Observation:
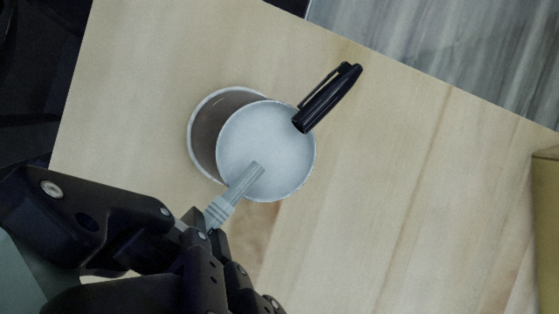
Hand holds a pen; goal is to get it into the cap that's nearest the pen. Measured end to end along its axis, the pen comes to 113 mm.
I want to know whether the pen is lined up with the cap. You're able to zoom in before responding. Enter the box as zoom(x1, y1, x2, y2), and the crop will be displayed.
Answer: zoom(200, 80, 340, 220)
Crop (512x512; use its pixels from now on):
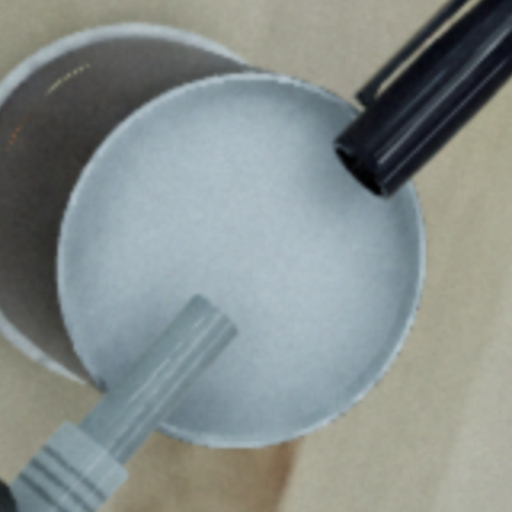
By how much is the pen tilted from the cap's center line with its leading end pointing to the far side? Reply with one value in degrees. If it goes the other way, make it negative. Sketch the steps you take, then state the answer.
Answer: If it were straight, the pen would be seen about 88° from end-on
It's seen about 77° from end-on
Its back end leans 88 - 77 = 11° to the near side, so its leading end points to the far side
Answer: 11
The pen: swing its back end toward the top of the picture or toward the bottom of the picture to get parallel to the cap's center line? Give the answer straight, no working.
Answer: Up
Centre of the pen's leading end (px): (215, 314)
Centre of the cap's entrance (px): (359, 171)
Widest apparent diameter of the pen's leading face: 59 px
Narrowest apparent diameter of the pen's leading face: 13 px
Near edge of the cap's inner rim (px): (364, 166)
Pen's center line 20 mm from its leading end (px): (127, 414)
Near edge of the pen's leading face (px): (220, 309)
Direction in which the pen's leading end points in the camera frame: [0.63, -0.73, 0.28]
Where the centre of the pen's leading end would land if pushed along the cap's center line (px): (361, 171)
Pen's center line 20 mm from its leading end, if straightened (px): (120, 407)
